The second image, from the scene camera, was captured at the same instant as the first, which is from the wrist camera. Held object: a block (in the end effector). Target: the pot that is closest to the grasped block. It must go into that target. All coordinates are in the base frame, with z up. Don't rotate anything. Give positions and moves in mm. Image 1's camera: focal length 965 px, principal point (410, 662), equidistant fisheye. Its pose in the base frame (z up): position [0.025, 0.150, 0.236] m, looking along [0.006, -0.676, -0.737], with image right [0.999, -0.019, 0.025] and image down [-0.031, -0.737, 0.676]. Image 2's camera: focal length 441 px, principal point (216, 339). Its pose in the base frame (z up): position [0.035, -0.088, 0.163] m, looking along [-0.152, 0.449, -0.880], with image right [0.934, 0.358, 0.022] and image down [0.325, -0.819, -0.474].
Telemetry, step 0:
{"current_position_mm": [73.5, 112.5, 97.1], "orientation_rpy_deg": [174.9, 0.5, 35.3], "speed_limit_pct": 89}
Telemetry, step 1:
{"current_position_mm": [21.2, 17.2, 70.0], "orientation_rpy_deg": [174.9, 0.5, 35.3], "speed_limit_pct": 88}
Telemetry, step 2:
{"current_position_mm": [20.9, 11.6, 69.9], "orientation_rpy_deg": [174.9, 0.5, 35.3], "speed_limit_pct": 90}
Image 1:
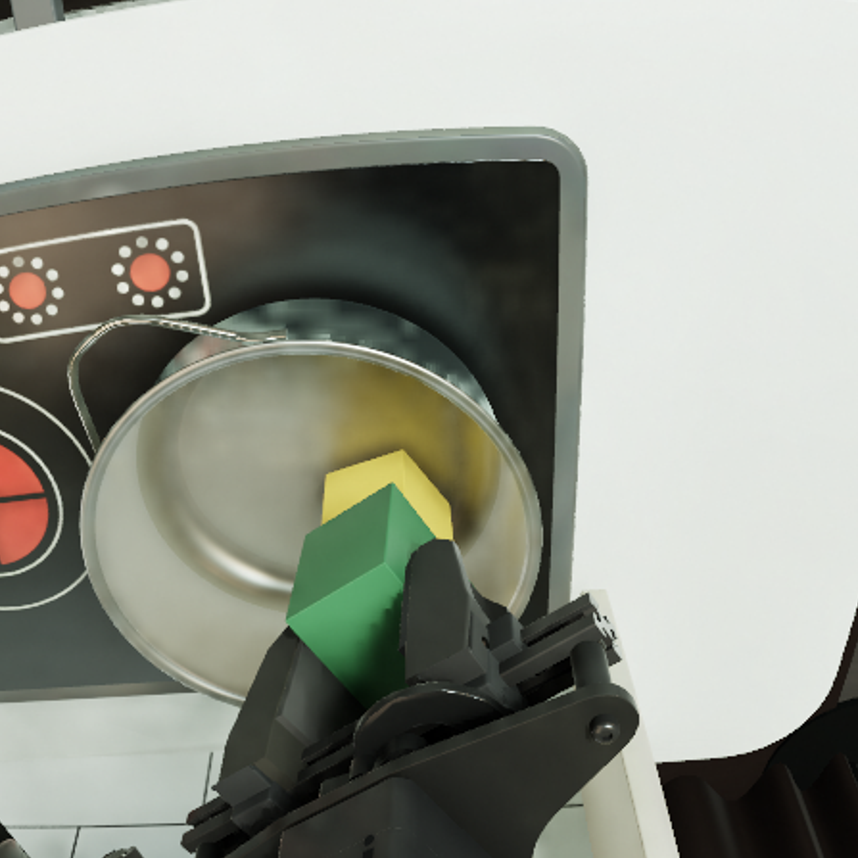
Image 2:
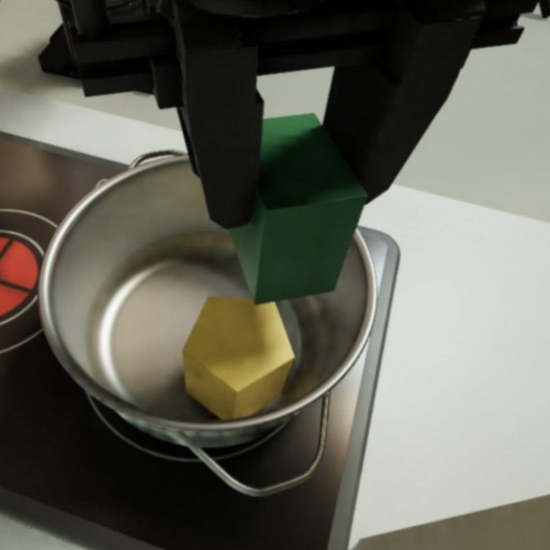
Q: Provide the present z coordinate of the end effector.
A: 69.9 mm

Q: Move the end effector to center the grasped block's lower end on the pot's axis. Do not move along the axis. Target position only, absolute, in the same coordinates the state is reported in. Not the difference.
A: [-1.5, 6.5, 69.9]

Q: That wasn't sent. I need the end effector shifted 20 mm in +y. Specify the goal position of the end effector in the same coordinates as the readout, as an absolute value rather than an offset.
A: [20.9, 31.6, 69.9]
